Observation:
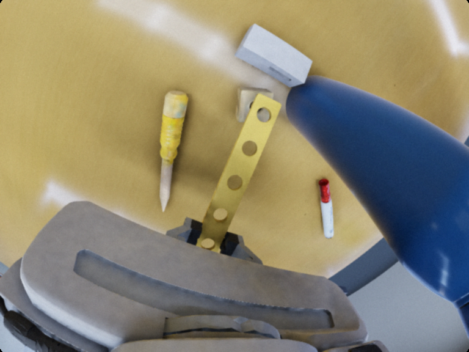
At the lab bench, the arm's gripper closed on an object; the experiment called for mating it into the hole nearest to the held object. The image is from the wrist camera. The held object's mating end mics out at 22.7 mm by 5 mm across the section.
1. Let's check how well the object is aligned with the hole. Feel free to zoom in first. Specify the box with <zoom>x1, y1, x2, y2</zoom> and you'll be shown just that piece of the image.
<zoom>150, 10, 340, 200</zoom>
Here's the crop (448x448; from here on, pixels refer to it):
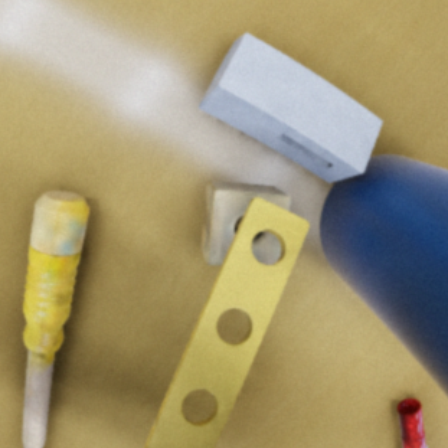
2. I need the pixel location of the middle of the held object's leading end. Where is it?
[282, 209]
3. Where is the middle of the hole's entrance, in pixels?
[305, 151]
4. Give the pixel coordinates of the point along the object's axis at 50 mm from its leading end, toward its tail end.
[226, 337]
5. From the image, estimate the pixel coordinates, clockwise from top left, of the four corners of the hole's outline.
[276, 137], [283, 133], [334, 165], [326, 168]
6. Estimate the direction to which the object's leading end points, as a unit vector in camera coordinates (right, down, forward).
[0.40, -0.91, -0.09]
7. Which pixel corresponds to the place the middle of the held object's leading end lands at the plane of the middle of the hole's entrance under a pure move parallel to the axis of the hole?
[309, 145]
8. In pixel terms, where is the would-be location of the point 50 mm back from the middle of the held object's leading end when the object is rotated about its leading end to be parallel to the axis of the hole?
[227, 337]
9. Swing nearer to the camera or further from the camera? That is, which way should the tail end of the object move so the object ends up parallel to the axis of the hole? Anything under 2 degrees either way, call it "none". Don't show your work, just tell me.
none
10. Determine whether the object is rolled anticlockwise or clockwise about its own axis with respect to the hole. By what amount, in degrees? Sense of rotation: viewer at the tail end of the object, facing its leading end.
anticlockwise, 7 degrees
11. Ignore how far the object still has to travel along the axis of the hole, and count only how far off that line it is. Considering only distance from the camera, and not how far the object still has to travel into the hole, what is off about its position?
It is too close to the camera
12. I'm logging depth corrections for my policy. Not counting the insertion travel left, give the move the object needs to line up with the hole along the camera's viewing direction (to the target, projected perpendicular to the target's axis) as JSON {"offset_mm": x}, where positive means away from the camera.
{"offset_mm": 6}
